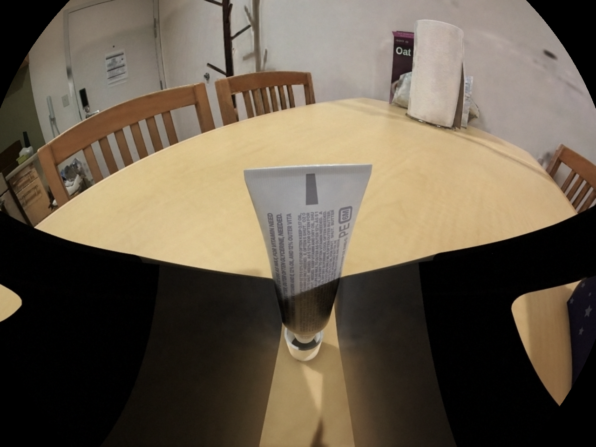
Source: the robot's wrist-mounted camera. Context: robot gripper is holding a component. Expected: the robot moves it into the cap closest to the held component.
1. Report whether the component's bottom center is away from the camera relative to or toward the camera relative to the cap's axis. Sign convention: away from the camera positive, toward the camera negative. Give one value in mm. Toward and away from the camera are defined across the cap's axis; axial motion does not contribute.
-1.9

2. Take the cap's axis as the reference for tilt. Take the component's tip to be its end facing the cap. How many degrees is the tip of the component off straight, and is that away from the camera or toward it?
5.3°, toward the camera

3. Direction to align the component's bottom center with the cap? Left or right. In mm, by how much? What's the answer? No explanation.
0.4 mm left

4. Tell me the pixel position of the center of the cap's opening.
x=303, y=332

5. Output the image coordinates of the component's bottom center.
x=304, y=336

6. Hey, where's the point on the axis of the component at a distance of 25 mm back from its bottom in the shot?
x=306, y=297

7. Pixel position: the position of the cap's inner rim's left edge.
x=287, y=332

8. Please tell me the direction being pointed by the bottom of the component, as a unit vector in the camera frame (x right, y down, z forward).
[0.00, 0.83, 0.56]

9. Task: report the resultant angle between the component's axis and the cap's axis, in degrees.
5.3
